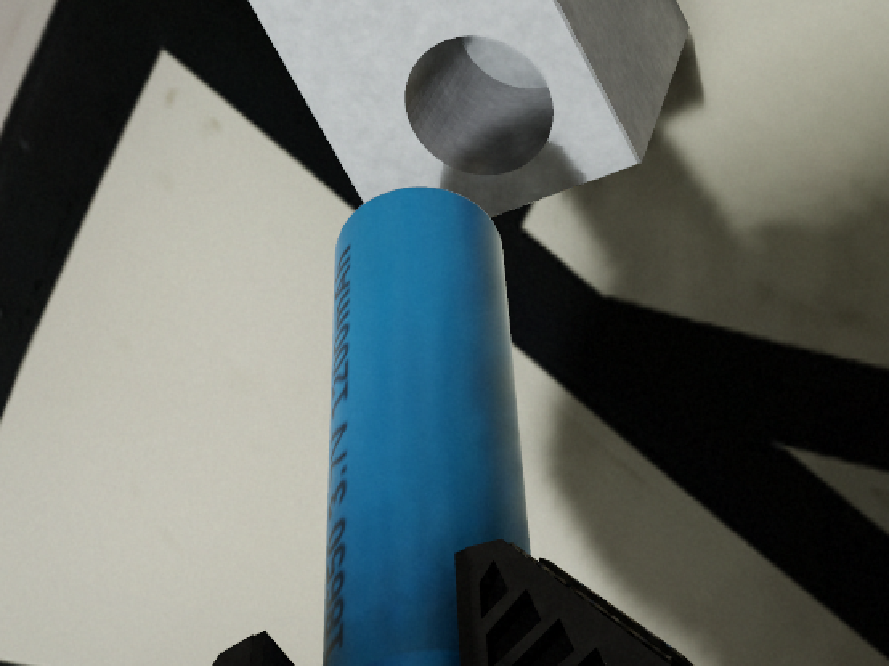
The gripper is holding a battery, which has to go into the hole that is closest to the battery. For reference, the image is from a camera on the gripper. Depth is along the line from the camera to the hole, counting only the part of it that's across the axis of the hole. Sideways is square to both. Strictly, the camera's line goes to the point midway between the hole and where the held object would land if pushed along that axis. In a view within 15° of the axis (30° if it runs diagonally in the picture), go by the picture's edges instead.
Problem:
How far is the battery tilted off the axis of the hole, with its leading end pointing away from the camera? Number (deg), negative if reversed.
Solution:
-1.1
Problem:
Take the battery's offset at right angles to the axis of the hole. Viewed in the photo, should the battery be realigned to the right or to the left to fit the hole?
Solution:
Left
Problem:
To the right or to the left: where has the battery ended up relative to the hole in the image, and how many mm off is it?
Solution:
To the right, 2.2 mm
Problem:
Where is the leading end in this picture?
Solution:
[418, 250]
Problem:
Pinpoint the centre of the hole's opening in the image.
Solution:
[478, 106]
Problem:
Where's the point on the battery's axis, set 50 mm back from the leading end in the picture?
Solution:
[429, 609]
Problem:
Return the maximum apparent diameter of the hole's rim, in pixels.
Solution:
153 px
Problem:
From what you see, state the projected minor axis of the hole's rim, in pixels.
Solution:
134 px
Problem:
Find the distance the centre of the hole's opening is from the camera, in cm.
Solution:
23.2 cm
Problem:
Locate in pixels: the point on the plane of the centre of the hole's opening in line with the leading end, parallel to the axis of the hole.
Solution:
[492, 116]
